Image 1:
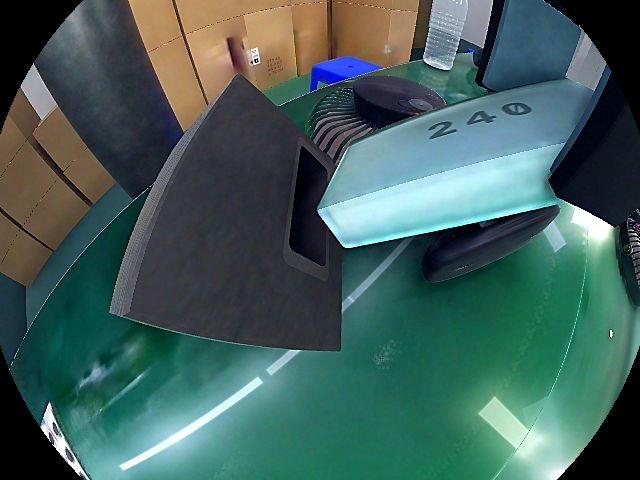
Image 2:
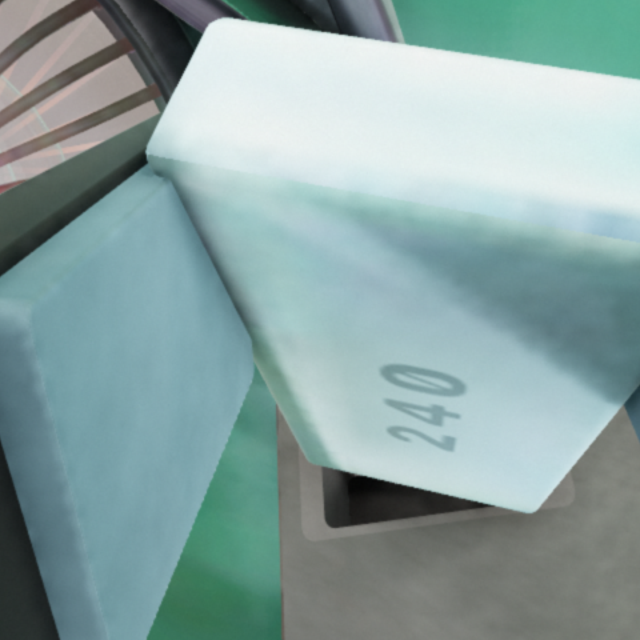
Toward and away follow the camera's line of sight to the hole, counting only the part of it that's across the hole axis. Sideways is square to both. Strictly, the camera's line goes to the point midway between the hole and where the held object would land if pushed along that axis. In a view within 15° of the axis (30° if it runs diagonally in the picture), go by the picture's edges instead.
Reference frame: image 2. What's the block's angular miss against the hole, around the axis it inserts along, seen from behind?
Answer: 19 degrees clockwise

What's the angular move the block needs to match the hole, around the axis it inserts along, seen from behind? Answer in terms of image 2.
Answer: 19 degrees counterclockwise

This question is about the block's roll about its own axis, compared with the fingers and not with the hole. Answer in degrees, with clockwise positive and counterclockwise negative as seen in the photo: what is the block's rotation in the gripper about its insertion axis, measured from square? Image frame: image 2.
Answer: +11°

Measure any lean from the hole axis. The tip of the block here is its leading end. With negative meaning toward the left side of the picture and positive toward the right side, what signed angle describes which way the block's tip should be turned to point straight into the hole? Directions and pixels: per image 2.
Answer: +5°

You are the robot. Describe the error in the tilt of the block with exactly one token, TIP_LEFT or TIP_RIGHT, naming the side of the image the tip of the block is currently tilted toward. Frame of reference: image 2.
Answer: TIP_LEFT

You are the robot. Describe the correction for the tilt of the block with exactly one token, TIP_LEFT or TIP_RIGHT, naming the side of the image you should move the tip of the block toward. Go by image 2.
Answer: TIP_RIGHT
